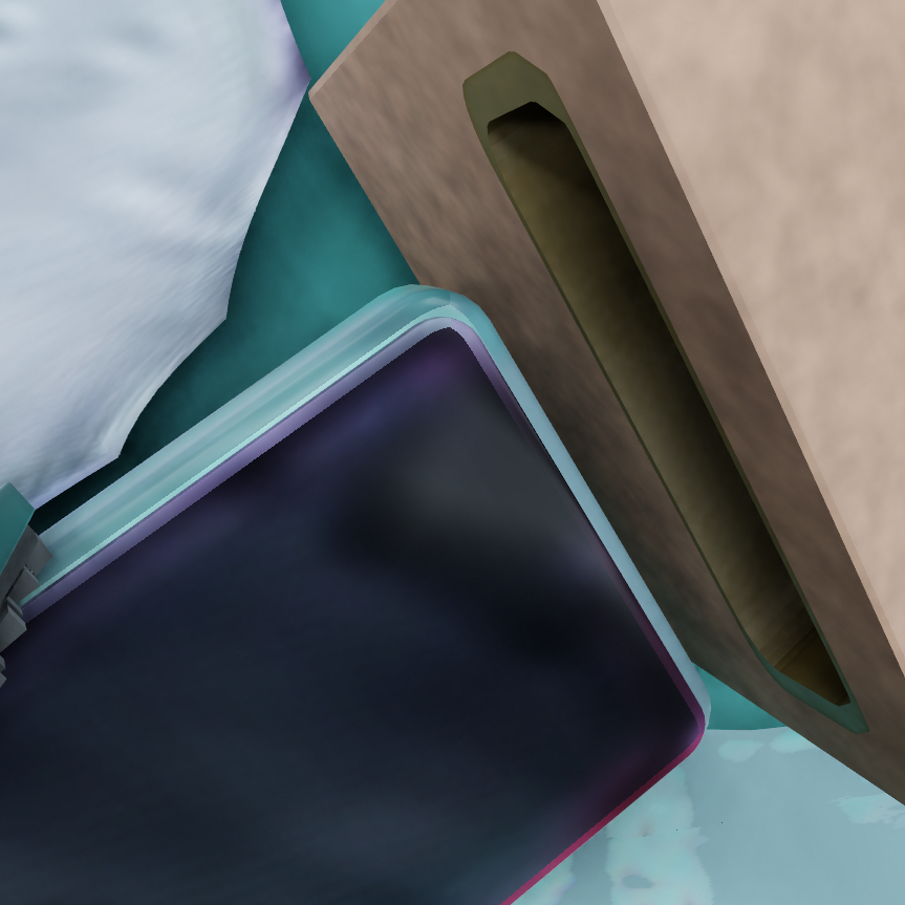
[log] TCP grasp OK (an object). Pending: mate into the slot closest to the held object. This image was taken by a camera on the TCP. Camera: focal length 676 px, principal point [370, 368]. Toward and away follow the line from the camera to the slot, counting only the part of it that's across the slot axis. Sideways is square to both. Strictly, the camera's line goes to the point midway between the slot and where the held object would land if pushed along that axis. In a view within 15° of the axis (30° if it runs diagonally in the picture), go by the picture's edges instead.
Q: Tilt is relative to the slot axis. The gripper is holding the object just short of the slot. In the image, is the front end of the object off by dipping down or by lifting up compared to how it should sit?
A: down
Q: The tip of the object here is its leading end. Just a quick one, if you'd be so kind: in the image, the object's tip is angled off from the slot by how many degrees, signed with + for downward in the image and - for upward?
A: +2.8°
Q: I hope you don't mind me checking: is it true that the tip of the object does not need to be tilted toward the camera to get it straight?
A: Yes
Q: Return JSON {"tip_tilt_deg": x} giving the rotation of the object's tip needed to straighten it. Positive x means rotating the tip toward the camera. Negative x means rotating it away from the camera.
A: {"tip_tilt_deg": -5.2}
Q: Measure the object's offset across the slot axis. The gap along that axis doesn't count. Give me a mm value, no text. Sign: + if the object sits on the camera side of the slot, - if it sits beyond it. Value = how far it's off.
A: -16.3
